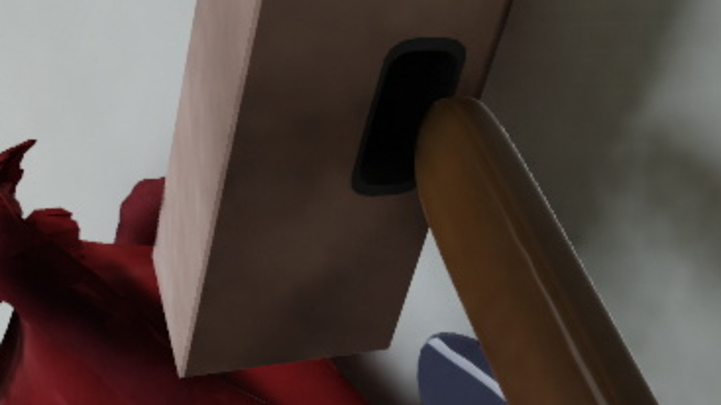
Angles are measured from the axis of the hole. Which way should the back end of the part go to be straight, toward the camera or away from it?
Toward the camera, by 3°.

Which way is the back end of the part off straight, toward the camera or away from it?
Away from the camera, by 3°.

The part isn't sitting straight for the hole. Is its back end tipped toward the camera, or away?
Away

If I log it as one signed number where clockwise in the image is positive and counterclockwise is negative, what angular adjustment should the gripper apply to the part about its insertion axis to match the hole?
2°

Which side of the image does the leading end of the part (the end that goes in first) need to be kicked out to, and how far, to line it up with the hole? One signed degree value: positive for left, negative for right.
2°

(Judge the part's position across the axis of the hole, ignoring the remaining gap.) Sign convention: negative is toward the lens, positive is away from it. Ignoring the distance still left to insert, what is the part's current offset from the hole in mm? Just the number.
1.3

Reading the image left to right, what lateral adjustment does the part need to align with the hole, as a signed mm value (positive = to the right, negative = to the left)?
-3.3 mm

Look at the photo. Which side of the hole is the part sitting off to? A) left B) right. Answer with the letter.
B

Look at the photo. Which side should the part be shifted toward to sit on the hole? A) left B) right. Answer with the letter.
A
